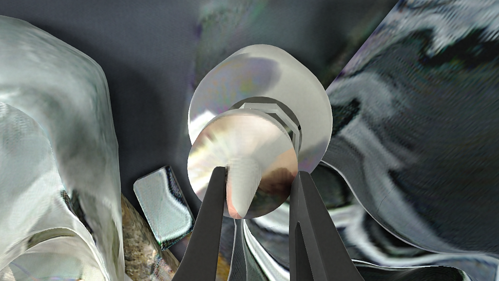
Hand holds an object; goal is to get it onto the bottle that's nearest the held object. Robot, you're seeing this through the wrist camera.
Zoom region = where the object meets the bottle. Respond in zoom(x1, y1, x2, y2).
zoom(140, 60, 360, 280)
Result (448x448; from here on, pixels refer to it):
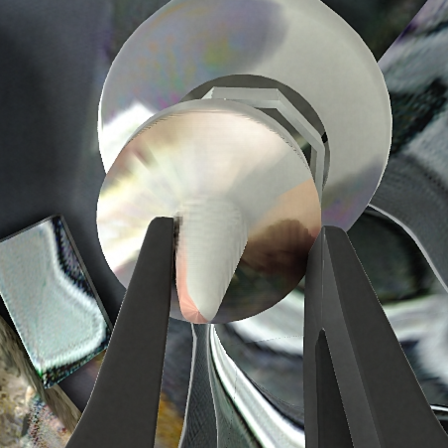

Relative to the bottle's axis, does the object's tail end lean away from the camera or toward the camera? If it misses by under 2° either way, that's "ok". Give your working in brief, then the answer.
If it were straight, the object would be seen about 21° from end-on
It's seen about 20° from end-on
Its tail end leans 21 - 20 = 1° toward the camera, so its leading end points away from the camera
So: ok

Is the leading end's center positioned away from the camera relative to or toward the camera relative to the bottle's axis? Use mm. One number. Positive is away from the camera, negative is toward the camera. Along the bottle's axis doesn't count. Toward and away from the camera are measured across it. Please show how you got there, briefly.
Leading end at (211, 197), bottle at (242, 178)
Gap along the axis ≈ 1.8 mm
Pushed straight on, it lands at (212, 194)
Its miss has a component of 18.0 px away from the camera
Scale that way ≈ 5.1 px/mm
Offset = 18.0 / 5.1 = 3.5 mm
So: +3.5
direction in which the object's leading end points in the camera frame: [0.02, -0.29, 0.96]
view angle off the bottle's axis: 19°
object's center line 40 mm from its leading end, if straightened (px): (196, 310)
